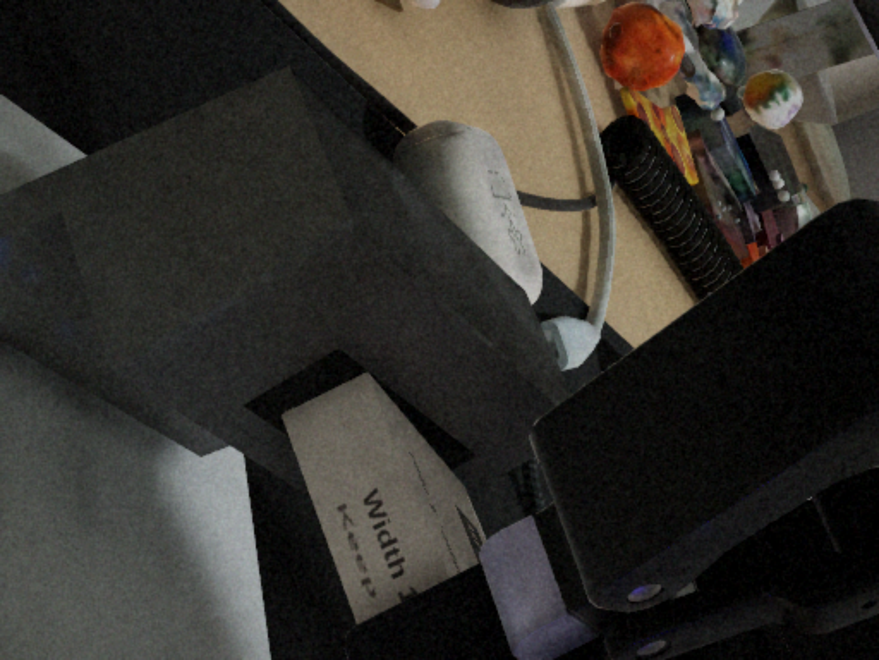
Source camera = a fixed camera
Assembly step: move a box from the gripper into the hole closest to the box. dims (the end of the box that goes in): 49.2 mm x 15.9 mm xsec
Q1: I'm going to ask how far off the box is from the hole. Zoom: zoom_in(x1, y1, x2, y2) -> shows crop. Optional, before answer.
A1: zoom_in(100, 220, 540, 660)
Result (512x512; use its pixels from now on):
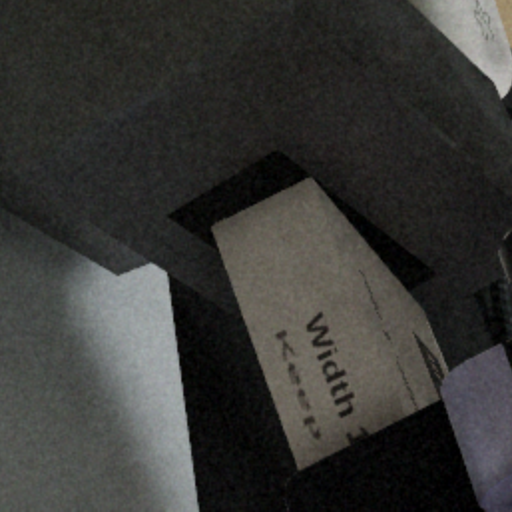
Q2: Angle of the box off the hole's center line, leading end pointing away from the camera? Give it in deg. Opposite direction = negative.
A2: 0
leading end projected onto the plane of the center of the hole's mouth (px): (316, 254)
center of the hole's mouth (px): (309, 246)
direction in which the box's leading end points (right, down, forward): [-0.33, -0.78, 0.53]
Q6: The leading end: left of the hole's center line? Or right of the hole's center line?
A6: right
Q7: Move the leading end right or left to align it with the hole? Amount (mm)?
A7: left, 0.6 mm
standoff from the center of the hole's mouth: 2.7 mm
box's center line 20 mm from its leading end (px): (366, 384)
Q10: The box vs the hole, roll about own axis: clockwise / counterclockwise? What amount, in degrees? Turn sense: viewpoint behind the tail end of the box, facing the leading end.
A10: clockwise, 7°
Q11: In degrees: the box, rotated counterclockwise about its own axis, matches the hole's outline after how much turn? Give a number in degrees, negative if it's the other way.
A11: 7
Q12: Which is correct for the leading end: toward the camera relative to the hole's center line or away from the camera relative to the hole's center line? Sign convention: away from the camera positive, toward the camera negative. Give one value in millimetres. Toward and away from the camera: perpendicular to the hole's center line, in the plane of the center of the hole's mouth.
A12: 2.8
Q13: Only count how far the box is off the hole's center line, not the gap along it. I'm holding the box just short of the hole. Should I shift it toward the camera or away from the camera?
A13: I should shift it toward the camera.
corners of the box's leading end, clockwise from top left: (209, 225), (310, 174), (423, 308), (332, 353)
